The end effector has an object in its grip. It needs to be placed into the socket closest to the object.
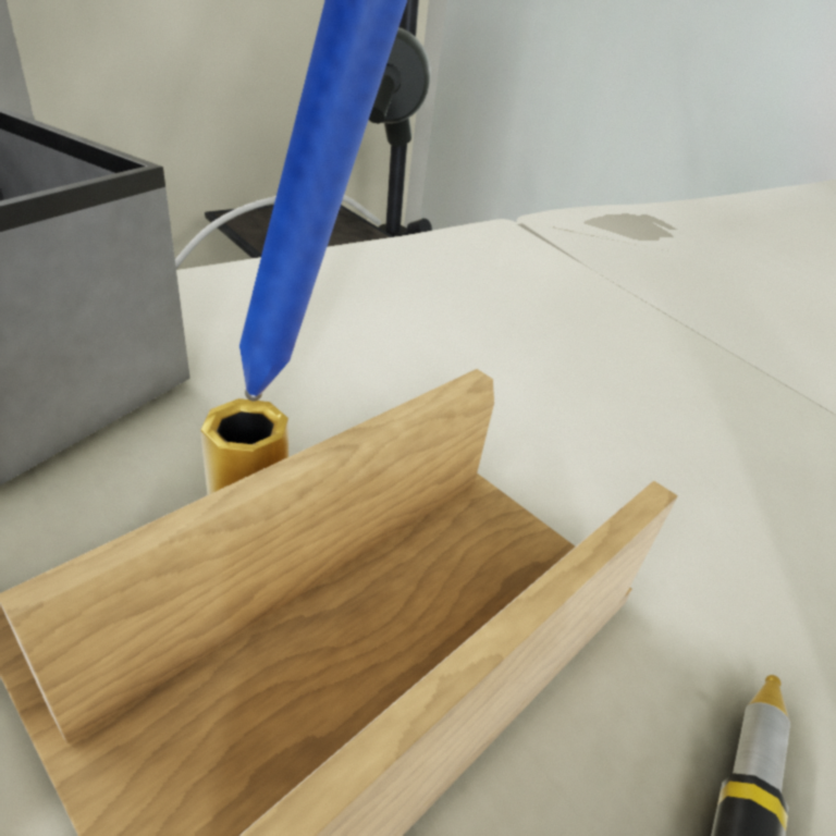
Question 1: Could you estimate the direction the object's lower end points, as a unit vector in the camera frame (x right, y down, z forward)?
[-0.37, 0.66, 0.65]
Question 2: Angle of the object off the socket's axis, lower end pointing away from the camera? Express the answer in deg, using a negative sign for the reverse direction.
+9.5
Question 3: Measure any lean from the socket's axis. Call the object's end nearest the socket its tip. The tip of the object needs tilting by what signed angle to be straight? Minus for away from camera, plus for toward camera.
+9.5°
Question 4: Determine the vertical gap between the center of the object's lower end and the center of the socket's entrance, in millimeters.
3.9
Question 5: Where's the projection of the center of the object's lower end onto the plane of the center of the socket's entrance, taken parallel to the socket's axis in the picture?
(252, 413)
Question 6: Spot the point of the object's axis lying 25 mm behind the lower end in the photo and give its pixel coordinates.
(278, 307)
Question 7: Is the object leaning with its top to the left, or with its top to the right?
Top to the right
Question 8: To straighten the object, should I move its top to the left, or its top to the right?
Top to the left
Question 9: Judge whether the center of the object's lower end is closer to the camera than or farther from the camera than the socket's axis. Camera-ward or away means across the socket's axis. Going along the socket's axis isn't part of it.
Farther
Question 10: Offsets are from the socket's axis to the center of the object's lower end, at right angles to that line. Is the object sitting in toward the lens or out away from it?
out
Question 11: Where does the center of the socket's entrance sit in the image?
(245, 423)
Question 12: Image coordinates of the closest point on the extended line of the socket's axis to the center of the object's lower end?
(244, 408)
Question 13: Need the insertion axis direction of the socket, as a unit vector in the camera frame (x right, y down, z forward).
[-0.12, 0.78, 0.61]
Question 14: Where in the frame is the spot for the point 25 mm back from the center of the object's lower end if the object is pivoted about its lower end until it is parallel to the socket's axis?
(246, 292)
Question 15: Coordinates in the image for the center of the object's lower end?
(251, 398)
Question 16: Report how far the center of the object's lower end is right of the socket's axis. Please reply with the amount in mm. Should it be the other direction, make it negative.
+1.6
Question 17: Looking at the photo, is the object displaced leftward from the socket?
No
